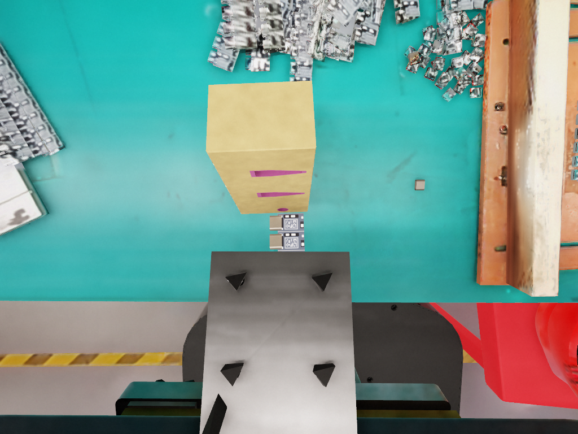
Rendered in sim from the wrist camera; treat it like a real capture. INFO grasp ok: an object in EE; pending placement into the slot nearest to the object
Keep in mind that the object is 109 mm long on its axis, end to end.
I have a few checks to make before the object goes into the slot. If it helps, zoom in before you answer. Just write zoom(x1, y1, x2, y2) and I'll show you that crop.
zoom(230, 170, 330, 270)
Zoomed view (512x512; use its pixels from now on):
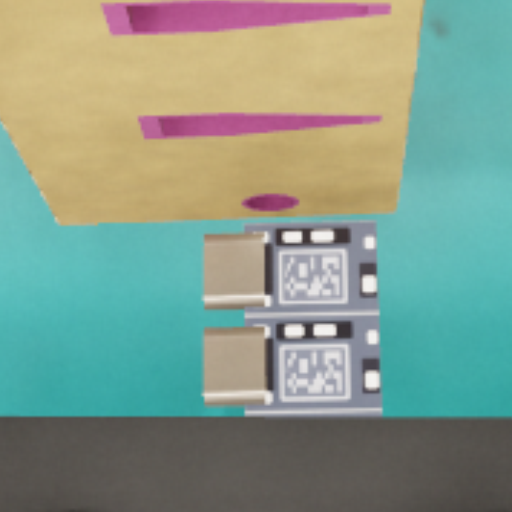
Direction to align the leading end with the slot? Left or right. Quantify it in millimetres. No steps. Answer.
3.0 mm left
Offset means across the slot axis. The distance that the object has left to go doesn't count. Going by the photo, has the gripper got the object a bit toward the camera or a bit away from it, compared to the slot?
A bit away from the camera, 1.7 mm.
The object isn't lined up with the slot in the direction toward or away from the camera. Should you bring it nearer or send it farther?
Nearer
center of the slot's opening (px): [261, 123]
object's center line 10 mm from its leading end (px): [292, 308]
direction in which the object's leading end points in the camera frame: [-0.03, -0.96, 0.28]
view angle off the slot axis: 70°
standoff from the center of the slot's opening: 11.5 mm
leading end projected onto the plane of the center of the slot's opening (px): [286, 127]
